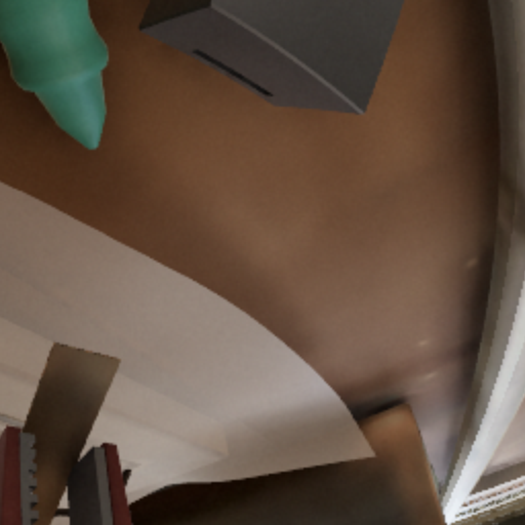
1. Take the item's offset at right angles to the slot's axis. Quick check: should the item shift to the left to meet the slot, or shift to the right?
It should shift to the right.
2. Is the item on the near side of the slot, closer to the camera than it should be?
No
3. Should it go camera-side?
Yes.
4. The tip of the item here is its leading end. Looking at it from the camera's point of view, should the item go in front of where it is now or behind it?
front
